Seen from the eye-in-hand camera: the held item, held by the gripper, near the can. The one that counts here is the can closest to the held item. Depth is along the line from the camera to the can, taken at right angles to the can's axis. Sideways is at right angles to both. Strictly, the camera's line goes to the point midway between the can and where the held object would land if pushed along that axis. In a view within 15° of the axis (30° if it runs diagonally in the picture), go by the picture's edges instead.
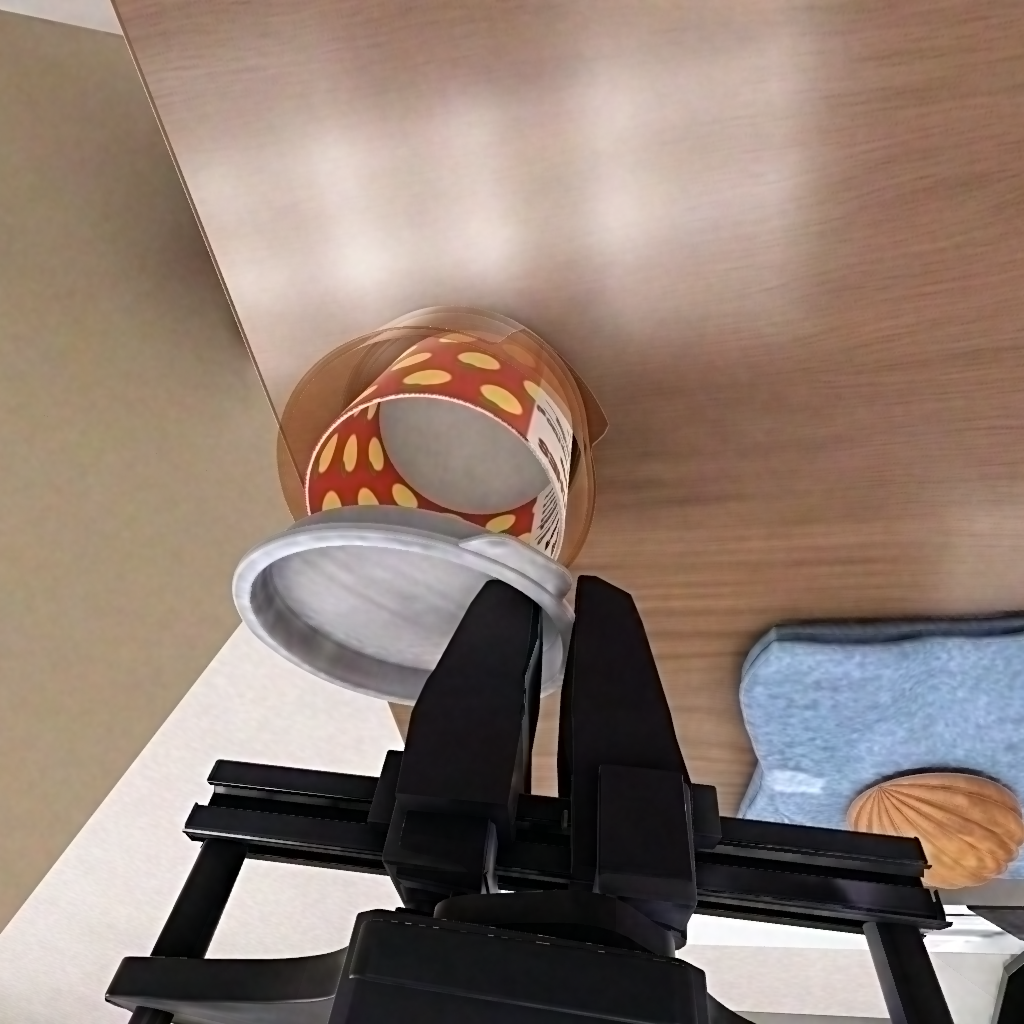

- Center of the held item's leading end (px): (419, 599)
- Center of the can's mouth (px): (432, 519)
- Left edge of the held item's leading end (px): (270, 558)
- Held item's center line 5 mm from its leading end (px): (413, 621)
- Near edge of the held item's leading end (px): (465, 517)
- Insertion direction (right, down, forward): [0.12, -0.51, 0.85]
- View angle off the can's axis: 35°
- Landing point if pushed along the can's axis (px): (445, 534)
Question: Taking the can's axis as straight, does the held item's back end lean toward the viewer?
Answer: No
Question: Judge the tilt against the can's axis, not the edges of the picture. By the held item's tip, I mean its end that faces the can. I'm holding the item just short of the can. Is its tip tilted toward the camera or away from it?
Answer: Toward the camera.
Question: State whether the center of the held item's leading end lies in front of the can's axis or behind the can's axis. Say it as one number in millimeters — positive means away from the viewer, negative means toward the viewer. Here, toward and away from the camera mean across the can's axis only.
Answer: +2.5
